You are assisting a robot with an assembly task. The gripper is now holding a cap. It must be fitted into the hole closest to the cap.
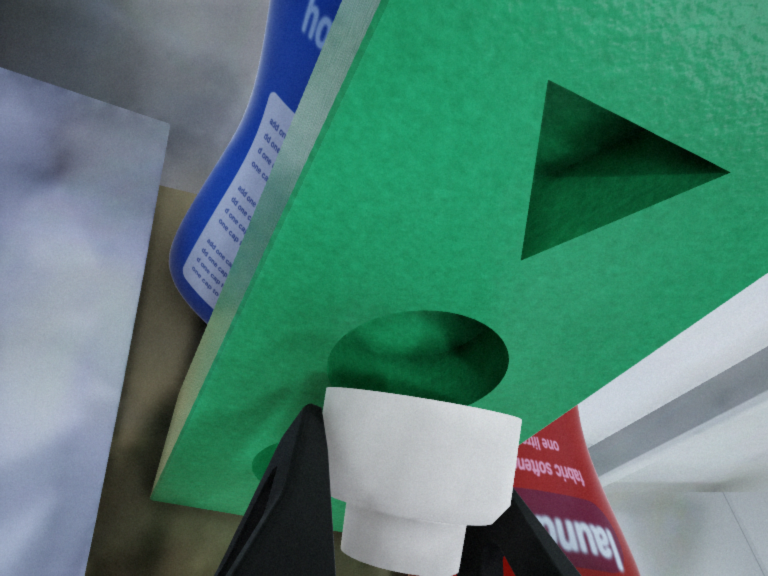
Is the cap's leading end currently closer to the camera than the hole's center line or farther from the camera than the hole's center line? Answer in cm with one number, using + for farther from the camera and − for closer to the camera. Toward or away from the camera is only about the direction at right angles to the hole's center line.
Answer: -0.65
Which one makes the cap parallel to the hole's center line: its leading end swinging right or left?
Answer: left
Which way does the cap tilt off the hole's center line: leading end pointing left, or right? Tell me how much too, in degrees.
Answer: 11.4 degrees right
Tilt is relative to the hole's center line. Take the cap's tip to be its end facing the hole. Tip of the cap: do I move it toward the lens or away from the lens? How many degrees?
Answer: Away from the lens, 27.1°
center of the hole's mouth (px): [416, 370]
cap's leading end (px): [421, 403]
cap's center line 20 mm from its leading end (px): [407, 493]
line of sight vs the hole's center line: 56.6 degrees
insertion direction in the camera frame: [0.00, -0.75, 0.66]
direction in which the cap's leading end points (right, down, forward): [0.17, -0.96, 0.24]
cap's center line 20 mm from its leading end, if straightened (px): [425, 488]
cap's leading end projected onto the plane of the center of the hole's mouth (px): [419, 355]
